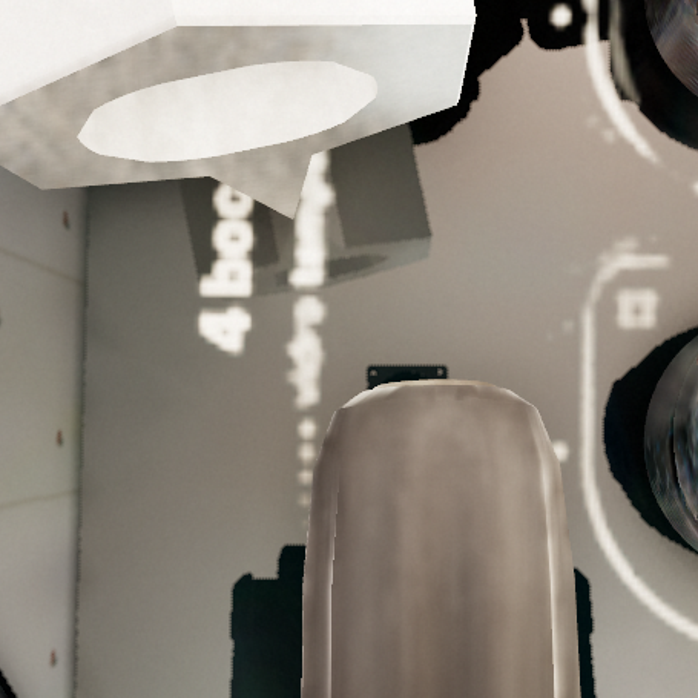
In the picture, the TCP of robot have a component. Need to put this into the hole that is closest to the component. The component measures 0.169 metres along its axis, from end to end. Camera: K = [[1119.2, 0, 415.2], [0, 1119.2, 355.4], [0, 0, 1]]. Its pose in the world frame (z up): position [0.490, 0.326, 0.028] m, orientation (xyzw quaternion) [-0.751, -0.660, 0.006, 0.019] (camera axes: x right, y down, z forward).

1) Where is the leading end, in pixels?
(434, 387)
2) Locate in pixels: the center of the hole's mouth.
(231, 116)
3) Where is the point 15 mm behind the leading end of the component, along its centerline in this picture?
(437, 540)
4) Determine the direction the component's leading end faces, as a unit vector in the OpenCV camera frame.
[-0.02, -0.99, 0.16]
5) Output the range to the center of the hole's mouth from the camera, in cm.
11.1 cm
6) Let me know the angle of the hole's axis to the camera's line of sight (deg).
75
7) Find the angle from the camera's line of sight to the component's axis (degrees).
83
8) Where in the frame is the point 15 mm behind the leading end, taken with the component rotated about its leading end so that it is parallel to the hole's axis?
(465, 535)
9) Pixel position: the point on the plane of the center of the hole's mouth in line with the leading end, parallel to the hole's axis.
(374, 100)
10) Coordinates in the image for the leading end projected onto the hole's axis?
(293, 417)
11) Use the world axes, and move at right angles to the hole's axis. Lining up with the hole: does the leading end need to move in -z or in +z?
+z
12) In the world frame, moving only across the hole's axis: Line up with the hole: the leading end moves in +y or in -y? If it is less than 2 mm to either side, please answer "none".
-y
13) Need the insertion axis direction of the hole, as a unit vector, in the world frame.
[-1.00, -0.08, 0.00]
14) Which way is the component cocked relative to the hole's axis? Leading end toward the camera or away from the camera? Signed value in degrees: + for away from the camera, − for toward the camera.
7
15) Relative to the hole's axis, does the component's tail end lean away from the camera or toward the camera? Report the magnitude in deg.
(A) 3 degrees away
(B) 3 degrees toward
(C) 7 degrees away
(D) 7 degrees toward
D
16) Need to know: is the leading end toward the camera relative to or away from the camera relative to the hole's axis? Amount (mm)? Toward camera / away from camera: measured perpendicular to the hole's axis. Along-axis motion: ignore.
4 mm away
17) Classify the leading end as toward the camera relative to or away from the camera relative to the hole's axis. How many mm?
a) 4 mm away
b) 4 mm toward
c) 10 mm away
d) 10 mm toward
a
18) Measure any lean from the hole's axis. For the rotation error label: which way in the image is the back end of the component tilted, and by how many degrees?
Left, 11°
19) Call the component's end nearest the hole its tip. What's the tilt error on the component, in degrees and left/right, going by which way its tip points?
11° right
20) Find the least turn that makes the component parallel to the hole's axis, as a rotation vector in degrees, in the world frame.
[-1, 7, 11]
